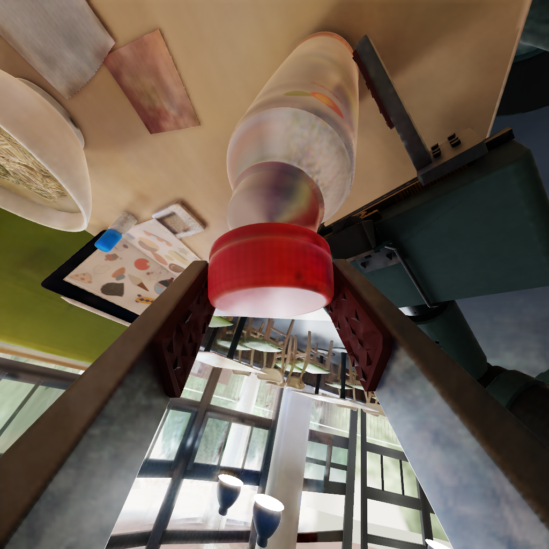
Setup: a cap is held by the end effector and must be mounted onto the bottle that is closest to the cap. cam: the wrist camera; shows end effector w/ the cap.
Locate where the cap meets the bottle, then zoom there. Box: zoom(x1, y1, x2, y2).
zoom(150, 110, 380, 340)
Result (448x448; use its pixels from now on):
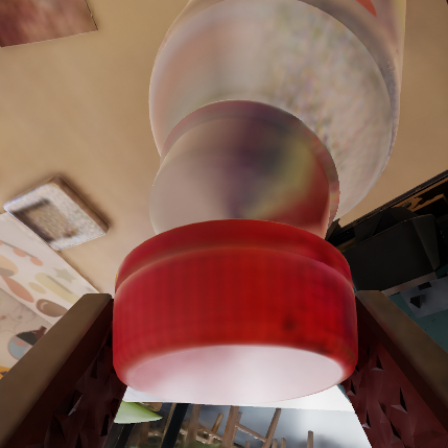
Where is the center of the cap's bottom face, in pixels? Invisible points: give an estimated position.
(234, 290)
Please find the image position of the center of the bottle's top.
(233, 234)
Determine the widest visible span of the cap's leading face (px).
232 px
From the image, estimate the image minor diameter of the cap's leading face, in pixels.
115 px
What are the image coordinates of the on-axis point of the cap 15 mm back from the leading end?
(236, 369)
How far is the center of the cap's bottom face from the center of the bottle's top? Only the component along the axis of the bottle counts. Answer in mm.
13.7 mm
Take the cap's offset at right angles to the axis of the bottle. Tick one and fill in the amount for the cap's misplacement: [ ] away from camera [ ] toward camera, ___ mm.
Toward camera, 0.9 mm
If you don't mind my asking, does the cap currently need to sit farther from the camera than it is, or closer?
farther
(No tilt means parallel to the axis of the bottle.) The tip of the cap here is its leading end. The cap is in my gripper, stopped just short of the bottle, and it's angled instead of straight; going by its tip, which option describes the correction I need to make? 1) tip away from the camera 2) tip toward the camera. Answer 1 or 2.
1
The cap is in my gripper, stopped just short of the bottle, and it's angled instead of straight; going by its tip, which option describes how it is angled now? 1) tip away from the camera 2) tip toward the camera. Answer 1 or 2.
2
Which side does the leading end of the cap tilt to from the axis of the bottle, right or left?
left
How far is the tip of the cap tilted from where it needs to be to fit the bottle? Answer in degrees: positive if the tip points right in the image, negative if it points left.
-16°
